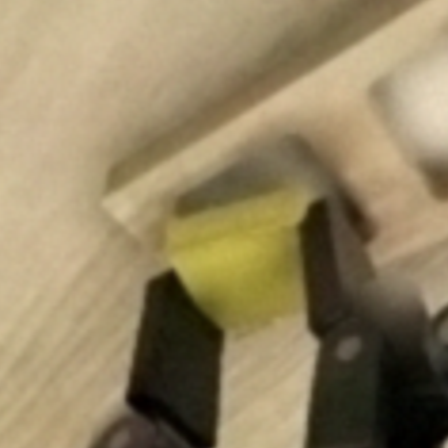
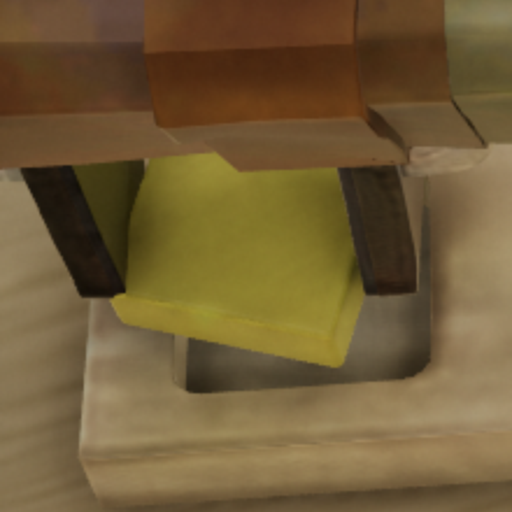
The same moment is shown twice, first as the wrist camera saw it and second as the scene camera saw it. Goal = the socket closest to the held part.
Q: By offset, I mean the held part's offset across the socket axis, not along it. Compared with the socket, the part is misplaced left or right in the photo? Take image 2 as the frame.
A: Left
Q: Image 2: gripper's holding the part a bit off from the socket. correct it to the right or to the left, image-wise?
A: to the right
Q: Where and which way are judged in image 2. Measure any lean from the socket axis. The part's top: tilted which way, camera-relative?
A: Toward the camera.
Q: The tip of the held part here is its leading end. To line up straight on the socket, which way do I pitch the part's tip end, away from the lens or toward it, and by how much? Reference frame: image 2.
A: Toward the lens, 8°
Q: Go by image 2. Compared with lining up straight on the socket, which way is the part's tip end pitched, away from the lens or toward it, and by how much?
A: Away from the lens, 8°
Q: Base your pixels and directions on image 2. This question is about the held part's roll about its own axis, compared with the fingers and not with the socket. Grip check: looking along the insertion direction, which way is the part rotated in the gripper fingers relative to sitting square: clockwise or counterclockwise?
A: Clockwise
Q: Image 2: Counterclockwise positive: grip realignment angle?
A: +14°
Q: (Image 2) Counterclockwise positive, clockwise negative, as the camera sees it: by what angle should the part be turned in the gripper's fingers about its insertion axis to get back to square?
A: 14°
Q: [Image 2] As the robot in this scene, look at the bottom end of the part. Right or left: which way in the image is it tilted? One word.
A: right
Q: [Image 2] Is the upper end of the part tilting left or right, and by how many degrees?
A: Left, 3 degrees
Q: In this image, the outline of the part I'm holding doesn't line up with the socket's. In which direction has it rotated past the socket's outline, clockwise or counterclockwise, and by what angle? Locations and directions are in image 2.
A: Clockwise, 17°.
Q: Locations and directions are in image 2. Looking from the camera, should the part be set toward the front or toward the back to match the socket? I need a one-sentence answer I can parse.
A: It should be set toward the front.
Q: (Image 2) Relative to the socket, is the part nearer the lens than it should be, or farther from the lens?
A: Farther
